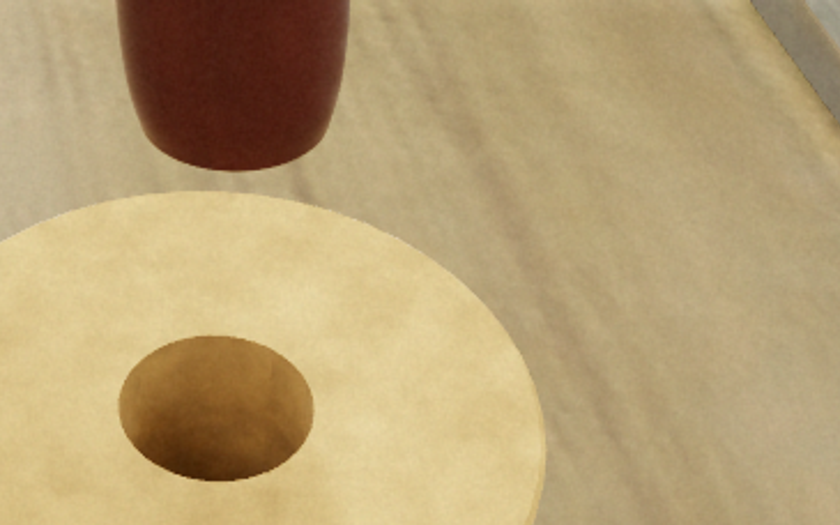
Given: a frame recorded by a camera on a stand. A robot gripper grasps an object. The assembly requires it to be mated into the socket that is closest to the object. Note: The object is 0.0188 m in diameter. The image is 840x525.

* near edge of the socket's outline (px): [213, 481]
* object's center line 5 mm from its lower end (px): [234, 69]
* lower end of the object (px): [234, 121]
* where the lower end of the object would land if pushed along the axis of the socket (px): [222, 394]
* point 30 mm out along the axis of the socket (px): [226, 178]
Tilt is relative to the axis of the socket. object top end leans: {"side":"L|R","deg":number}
{"side":"L","deg":3}
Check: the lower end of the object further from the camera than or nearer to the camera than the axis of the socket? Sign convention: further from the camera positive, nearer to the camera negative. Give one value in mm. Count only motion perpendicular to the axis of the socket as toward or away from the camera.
+1.6
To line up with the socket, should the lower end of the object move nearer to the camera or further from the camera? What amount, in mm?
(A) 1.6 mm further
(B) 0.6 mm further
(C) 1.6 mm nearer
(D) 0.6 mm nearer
C
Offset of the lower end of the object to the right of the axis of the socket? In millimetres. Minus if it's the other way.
+0.5
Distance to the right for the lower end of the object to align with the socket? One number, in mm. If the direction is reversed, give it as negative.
-0.5
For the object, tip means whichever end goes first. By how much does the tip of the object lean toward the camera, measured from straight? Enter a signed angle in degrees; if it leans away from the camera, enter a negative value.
5°
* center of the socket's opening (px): [216, 405]
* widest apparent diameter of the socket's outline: 196 px
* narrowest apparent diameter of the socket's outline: 146 px
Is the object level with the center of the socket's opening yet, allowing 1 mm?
no
